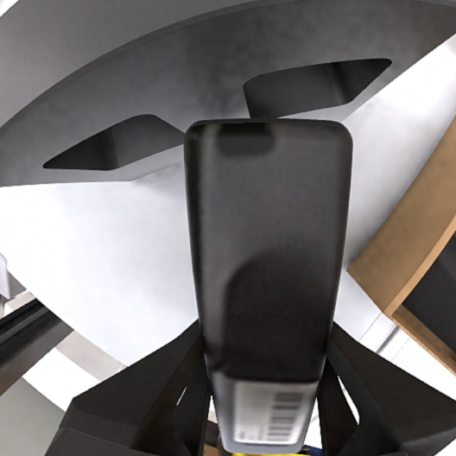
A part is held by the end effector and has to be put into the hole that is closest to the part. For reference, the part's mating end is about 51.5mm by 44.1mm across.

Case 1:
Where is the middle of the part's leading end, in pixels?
(266, 124)

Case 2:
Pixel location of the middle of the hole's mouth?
(310, 93)

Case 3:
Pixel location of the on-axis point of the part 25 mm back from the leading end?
(267, 198)

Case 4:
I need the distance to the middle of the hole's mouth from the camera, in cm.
10.7 cm

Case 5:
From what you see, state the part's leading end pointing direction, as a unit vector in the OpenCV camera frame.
[-0.01, -0.93, -0.36]

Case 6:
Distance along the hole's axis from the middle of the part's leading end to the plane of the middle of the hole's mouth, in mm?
11.0 mm

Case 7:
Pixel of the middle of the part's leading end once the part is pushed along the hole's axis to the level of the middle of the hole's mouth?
(258, 94)

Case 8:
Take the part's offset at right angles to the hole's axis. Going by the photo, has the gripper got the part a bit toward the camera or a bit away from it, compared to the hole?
A bit toward the camera, 15.1 mm.

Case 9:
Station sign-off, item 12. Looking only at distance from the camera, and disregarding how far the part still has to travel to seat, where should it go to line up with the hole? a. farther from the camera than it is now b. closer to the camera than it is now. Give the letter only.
a

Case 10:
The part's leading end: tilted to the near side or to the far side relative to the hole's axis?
near side

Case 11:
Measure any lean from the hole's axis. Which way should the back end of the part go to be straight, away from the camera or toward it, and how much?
Toward the camera, 7 degrees.

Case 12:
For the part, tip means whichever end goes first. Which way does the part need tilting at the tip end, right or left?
Left

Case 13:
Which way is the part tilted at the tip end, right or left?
Right

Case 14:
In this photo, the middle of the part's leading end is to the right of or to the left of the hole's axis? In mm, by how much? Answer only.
left, 17.6 mm

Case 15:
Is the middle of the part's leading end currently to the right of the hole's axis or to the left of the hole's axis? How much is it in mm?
left, 17.6 mm
